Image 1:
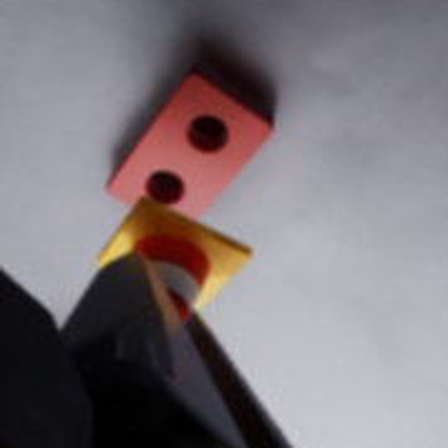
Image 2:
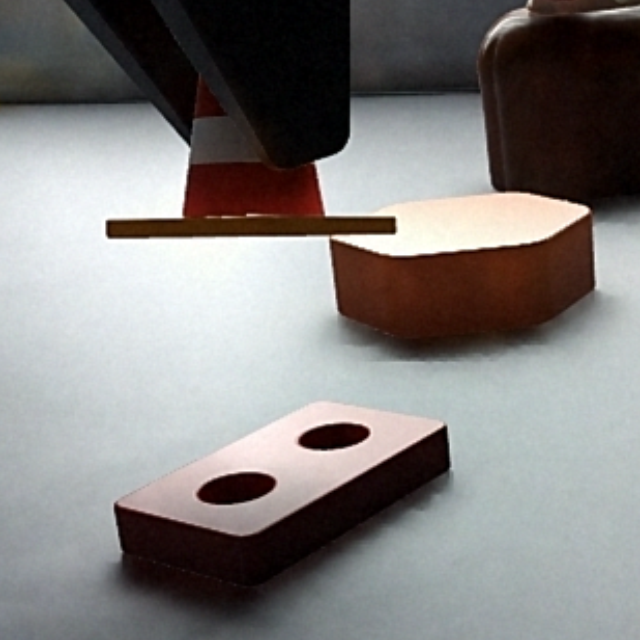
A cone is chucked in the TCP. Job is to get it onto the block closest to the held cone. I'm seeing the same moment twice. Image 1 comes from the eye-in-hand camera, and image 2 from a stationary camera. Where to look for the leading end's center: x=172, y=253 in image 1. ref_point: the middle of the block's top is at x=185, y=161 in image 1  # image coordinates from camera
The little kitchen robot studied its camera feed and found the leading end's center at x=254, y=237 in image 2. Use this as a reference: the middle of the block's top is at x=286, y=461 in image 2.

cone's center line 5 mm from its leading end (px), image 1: x=167, y=269
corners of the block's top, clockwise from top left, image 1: x=189, y=68, x=277, y=128, x=183, y=240, x=103, y=191
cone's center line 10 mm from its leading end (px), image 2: x=251, y=160
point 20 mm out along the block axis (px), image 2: x=266, y=319
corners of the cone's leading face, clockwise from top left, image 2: x=101, y=239, x=240, y=236, x=400, y=234, x=270, y=237
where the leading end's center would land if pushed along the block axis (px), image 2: x=283, y=443
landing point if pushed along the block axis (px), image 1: x=191, y=185

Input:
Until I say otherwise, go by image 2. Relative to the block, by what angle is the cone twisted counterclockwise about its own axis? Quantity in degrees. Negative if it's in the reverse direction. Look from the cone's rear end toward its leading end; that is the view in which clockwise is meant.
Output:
4

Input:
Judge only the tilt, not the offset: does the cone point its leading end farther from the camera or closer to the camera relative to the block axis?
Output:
closer

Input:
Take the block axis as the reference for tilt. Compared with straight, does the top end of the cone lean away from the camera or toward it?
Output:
away

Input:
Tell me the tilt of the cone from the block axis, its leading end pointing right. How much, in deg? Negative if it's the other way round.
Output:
-6

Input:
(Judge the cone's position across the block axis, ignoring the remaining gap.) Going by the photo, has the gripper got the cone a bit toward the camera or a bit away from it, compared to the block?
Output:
A bit away from the camera, 7.0 mm.
